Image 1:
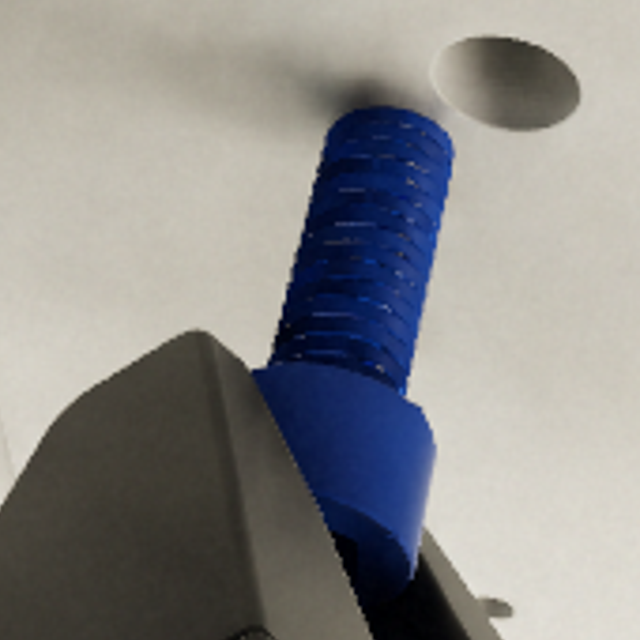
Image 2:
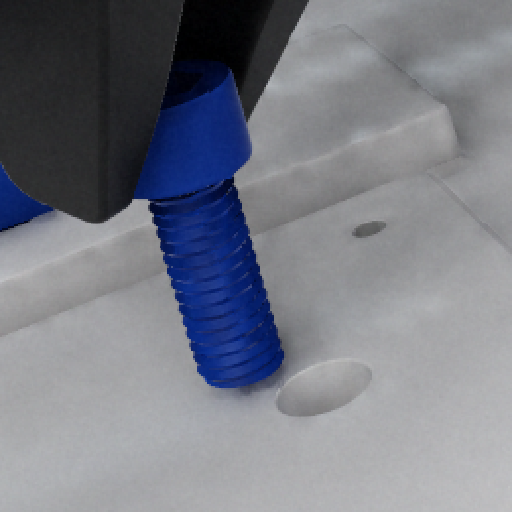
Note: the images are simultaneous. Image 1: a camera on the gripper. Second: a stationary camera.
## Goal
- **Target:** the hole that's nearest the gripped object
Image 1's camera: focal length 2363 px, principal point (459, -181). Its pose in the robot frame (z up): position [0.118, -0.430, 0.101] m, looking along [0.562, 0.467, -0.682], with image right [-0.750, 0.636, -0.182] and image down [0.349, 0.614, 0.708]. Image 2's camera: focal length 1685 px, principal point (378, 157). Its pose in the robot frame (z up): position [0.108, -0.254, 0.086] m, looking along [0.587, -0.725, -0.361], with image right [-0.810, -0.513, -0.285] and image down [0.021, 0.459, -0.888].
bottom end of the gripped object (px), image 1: (390, 147)
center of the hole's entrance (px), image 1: (504, 85)
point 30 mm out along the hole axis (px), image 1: (406, 543)
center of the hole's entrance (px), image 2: (323, 386)
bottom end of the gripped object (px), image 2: (241, 365)
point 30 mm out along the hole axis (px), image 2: (216, 84)
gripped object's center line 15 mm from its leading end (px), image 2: (199, 221)
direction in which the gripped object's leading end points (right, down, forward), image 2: [0.22, 0.90, 0.37]
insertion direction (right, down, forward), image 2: [0.28, 0.89, 0.36]
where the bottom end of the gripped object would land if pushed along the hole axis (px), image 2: (247, 380)
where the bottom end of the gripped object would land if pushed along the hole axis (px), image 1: (396, 126)
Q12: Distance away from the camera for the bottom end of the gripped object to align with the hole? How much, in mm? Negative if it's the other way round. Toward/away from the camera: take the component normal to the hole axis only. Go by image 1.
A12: -6.7
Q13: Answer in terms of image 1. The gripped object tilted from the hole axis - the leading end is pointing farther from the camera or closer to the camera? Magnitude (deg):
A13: 4° farther
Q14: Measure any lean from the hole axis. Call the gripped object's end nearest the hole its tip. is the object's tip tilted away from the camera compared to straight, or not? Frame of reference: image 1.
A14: yes
